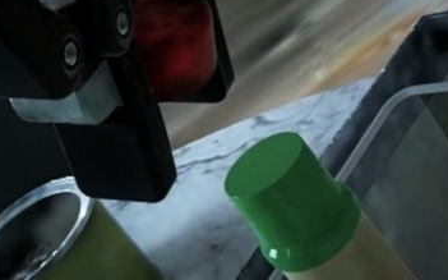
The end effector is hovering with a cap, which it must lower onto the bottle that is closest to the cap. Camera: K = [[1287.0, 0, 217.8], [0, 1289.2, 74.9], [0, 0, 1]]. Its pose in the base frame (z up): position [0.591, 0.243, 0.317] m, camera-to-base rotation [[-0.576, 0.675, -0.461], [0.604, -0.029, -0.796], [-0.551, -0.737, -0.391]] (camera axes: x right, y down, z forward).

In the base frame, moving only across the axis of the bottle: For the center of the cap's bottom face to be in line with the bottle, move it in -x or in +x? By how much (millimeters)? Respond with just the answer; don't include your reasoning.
9.1 mm -x
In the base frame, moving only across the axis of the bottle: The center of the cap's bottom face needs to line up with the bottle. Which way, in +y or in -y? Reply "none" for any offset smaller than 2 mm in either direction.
-y
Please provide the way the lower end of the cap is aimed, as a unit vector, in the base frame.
[0.18, -0.45, -0.88]
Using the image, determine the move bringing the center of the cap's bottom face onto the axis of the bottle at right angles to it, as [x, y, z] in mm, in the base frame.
[-9.1, -5.9, 0.0]
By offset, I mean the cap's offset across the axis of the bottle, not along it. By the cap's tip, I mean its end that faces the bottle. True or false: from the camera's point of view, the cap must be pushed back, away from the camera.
True
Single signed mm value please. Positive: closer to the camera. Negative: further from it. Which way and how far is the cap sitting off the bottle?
9.5
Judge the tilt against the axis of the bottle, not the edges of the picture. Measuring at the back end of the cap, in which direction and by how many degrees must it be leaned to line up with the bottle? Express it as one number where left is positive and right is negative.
+22°
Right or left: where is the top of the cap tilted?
right
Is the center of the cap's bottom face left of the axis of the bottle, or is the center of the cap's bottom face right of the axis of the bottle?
Left
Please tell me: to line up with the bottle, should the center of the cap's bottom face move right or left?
Right
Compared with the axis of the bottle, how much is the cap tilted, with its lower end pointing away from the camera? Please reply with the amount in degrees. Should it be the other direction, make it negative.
19
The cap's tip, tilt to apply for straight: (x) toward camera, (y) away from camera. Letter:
x
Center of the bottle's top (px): (262, 163)
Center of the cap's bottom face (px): (159, 66)
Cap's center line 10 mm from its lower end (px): (152, 28)
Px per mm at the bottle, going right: 4.4
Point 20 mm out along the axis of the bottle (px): (214, 99)
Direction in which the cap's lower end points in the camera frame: [0.11, 0.78, 0.61]
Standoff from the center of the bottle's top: 37.7 mm
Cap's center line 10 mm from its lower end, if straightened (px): (131, 30)
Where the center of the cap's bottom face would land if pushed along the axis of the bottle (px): (256, 193)
